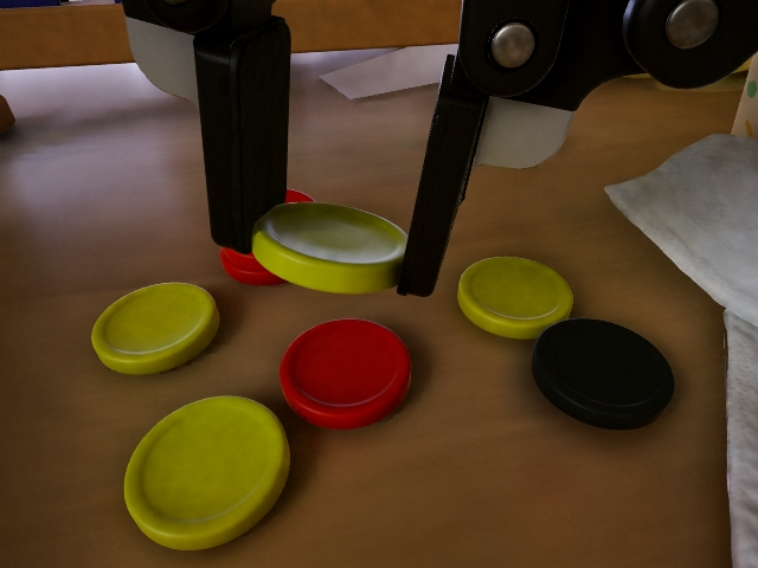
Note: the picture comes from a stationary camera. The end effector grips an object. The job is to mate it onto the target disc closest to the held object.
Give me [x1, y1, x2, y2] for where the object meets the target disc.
[180, 140, 540, 500]
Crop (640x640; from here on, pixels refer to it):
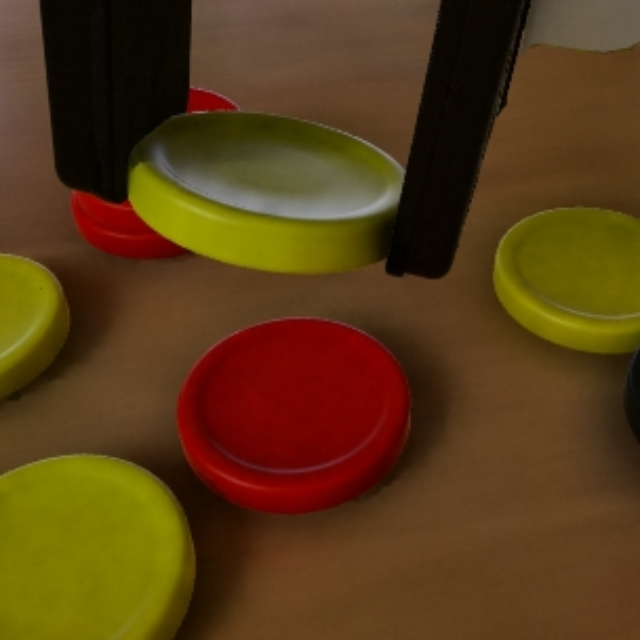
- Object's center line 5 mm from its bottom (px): [277, 165]
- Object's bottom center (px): [270, 206]

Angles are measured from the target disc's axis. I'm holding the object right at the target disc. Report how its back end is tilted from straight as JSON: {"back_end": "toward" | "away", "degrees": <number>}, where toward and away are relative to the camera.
{"back_end": "away", "degrees": 9}
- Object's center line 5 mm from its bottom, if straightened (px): [266, 168]
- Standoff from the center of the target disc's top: 31.2 mm

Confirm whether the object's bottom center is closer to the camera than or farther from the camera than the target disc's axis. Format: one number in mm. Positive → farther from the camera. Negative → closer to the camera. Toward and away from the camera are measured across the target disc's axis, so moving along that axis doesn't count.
-0.1

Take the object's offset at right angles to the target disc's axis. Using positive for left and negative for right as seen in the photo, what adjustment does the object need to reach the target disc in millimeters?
-0.8 mm

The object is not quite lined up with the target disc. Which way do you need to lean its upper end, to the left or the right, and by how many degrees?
To the left, 13°

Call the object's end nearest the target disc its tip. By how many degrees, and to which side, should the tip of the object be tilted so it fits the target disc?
13° to the right
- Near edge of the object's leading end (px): [282, 277]
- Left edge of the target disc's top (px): [175, 405]
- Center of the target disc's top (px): [294, 393]
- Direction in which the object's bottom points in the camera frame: [-0.19, 0.87, 0.46]
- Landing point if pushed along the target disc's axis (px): [288, 394]
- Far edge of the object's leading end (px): [261, 152]
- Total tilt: 16°
